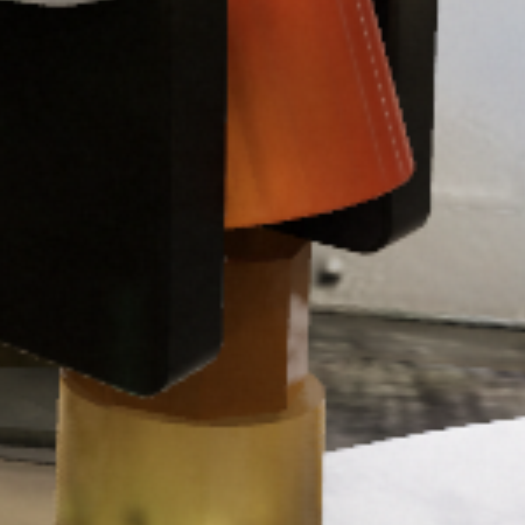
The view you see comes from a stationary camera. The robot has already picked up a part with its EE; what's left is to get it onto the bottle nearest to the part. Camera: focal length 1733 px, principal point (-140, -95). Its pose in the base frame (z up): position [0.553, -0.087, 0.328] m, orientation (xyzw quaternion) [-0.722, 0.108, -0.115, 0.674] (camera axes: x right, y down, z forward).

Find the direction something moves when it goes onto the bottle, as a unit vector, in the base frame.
[0.00, 0.00, -1.00]

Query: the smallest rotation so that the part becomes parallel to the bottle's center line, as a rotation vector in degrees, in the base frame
[6, 10, 0]

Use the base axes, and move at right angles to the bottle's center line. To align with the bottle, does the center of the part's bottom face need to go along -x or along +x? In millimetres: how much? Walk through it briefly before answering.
Move right ≈ -4.1 mm, along [0.87, -0.50, 0.00]
Move farther from the camera ≈ 12.1 mm, along [0.50, 0.87, 0.00]
x: -4.1 × 0.87 + 12.1 × 0.5 = 2.5 mm
Final answer: 2.5 mm +x

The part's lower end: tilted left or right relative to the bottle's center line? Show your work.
Lower end at (244, 189)
10 mm back along its center line: (221, 51)
If it were straight, that would be at (249, 50)
The difference has a component of 28.3 px left
At about 14.48 px/mm, that's 28.3 / 14.48 = 2.0 mm
Its upper end leans asin(2.0 / 10) = 12° that way, so its lower end points right
Final answer: right

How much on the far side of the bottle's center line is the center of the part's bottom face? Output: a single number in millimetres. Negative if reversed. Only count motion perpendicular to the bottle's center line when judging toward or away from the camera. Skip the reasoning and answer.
-12.1

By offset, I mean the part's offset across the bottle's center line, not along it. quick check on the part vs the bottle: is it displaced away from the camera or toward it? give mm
toward the camera, 12.1 mm

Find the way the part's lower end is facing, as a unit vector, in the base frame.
[0.17, -0.10, -0.98]
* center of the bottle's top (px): (187, 233)
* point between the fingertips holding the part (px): (180, 272)
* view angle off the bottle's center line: 76 degrees
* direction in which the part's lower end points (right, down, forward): [0.17, 0.99, 0.02]

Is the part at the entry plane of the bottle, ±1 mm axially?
no
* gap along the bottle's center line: 6.4 mm
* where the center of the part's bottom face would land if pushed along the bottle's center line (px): (241, 279)
